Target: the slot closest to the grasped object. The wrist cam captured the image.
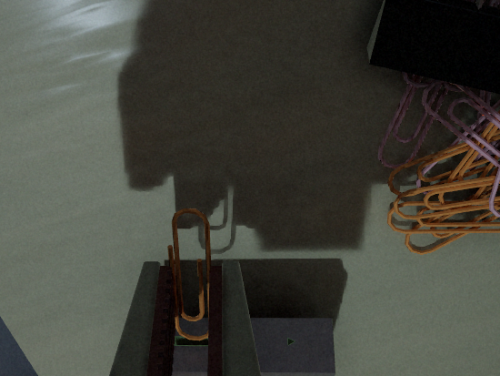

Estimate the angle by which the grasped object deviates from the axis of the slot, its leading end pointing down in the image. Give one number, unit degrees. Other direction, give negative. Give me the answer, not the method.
24

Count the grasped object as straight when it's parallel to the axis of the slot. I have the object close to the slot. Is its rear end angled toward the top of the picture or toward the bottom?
Top

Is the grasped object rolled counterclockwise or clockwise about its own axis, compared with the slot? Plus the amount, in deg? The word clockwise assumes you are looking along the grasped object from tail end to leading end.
clockwise, 6°

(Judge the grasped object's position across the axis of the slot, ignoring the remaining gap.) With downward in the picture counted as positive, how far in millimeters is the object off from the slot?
+0.9 mm

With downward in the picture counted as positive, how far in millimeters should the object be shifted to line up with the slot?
-0.9 mm

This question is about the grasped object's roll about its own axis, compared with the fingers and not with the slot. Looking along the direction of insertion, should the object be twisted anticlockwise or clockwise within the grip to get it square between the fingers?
anticlockwise

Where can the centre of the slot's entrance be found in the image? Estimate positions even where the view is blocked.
(196, 341)

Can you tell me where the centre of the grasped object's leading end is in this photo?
(194, 339)

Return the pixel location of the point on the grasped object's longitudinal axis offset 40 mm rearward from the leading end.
(187, 231)

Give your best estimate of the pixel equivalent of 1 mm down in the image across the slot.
3.5

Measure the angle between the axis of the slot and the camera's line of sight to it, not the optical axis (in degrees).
15°

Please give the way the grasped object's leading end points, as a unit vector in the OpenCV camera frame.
[0.07, 0.71, 0.70]

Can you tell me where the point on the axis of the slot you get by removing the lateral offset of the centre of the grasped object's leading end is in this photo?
(196, 336)

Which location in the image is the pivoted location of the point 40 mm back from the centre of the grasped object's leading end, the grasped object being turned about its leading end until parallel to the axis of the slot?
(188, 292)

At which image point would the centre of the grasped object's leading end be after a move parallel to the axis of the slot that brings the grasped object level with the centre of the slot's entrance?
(195, 344)
